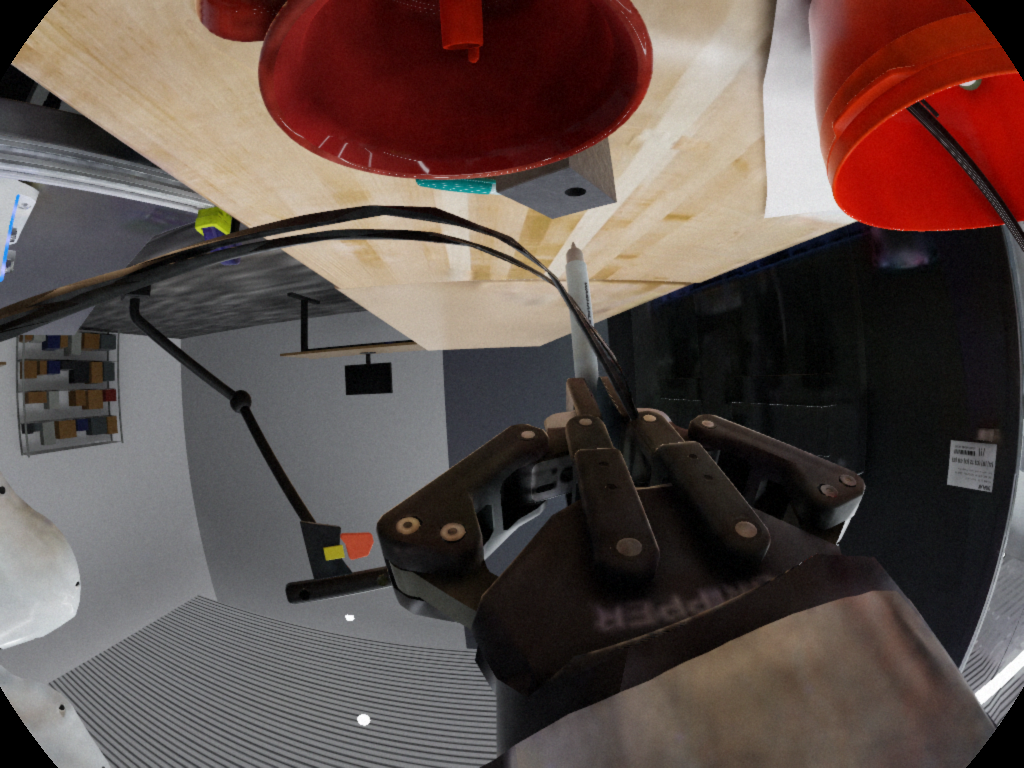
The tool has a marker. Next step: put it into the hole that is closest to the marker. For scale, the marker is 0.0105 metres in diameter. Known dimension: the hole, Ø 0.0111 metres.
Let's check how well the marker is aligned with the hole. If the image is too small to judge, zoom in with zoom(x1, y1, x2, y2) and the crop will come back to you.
zoom(480, 180, 650, 350)
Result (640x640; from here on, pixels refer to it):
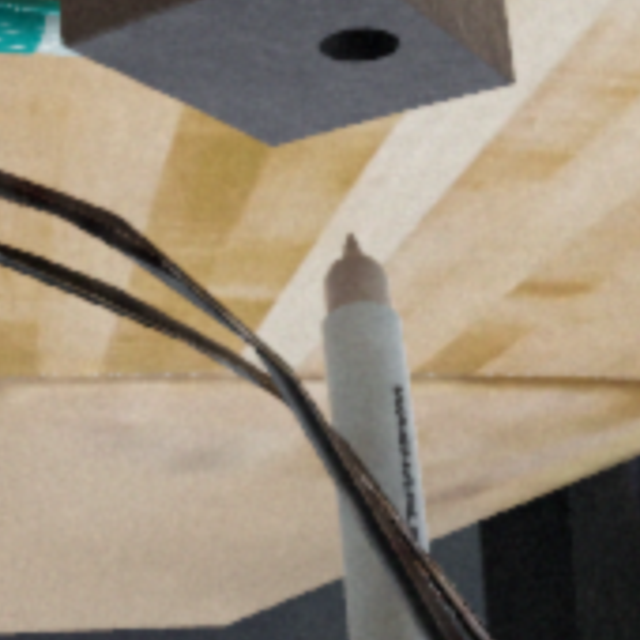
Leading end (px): (350,235)
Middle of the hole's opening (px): (359,45)
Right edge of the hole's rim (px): (399,42)
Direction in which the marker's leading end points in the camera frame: [-0.02, -0.95, 0.31]
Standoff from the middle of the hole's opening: 27.1 mm
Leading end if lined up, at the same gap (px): (375,228)
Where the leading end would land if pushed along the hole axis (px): (334,53)
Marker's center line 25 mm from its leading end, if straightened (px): (363,416)

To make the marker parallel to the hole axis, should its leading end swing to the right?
Yes

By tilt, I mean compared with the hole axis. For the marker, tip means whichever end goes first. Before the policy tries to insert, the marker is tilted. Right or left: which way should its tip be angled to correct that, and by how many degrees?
Right, 2.2 degrees

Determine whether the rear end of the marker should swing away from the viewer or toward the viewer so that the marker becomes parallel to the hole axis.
Away

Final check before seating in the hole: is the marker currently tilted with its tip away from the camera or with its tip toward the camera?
It is tilted with its tip 19.2° away from the camera.
